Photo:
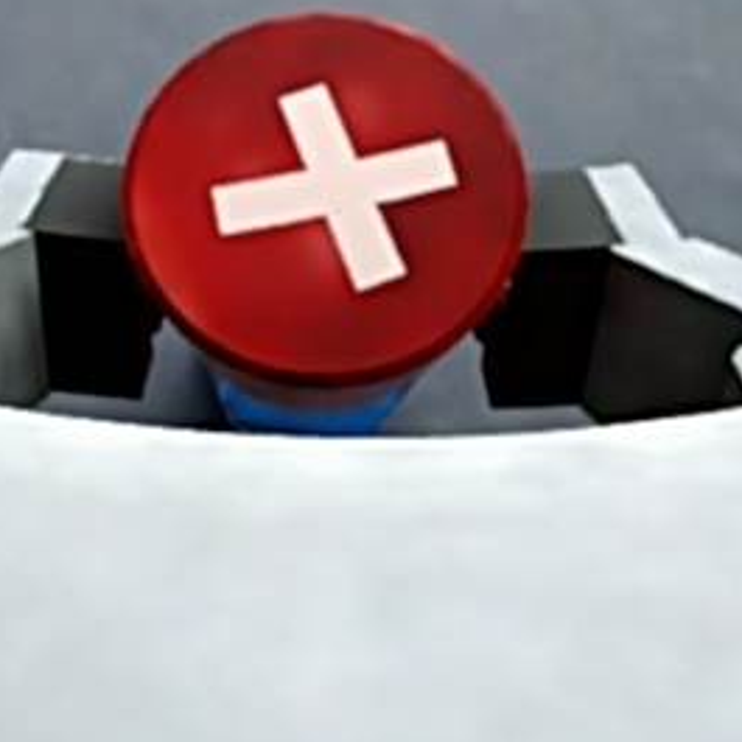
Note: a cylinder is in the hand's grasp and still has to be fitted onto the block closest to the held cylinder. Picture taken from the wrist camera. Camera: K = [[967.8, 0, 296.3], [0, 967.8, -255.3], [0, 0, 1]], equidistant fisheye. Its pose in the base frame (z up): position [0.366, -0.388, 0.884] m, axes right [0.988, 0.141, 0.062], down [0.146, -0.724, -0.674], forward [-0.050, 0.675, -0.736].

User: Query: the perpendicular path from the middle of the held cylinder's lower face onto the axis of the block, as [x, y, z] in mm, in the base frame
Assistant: [2.6, -2.2, 0.0]

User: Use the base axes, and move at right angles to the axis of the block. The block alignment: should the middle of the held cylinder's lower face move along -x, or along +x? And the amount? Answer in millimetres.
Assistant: +x, 2.6 mm

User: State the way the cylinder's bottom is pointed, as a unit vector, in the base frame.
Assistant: [0.07, 0.00, -1.00]

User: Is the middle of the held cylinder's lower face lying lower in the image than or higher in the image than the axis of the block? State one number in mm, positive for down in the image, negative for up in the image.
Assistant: -2.6

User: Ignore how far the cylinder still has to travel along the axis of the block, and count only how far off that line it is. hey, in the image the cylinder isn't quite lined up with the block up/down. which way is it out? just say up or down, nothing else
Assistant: up

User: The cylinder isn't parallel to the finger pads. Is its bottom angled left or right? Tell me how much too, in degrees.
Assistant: 0°

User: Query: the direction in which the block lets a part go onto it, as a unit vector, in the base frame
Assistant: [0.00, 0.00, -1.00]
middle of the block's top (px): (318, 330)
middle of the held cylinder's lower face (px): (319, 270)
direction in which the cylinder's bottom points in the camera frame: [0.00, 0.68, 0.73]
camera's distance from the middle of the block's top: 13.2 cm
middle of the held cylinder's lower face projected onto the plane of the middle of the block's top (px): (300, 311)
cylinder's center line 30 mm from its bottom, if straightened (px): (352, 192)
